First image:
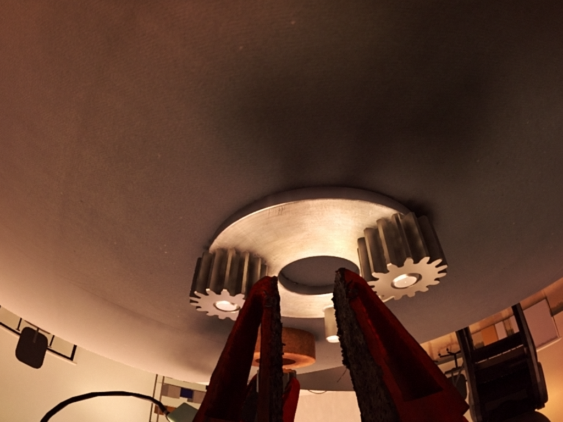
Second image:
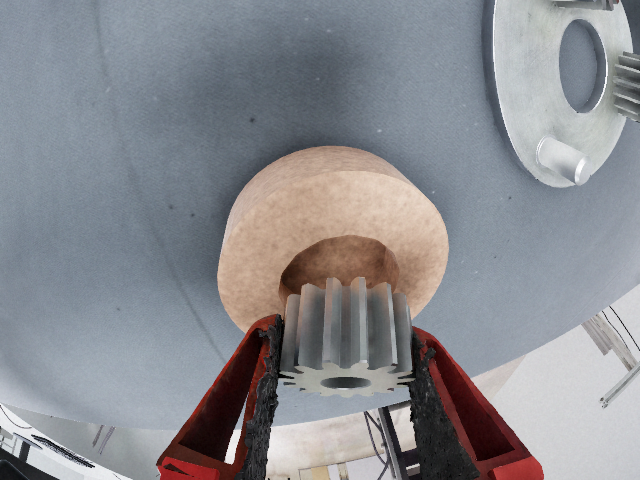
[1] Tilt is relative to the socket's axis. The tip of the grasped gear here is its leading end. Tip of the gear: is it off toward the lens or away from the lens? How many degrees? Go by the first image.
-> Toward the lens, 18°

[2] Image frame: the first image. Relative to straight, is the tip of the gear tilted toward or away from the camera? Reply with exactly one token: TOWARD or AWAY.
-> TOWARD

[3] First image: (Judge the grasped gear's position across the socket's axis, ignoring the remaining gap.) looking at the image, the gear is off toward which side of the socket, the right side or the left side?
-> the right side

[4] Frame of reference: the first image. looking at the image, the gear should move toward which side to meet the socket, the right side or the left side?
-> the left side

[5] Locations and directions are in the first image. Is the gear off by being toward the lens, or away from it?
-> Away from the lens, 1.6 mm.
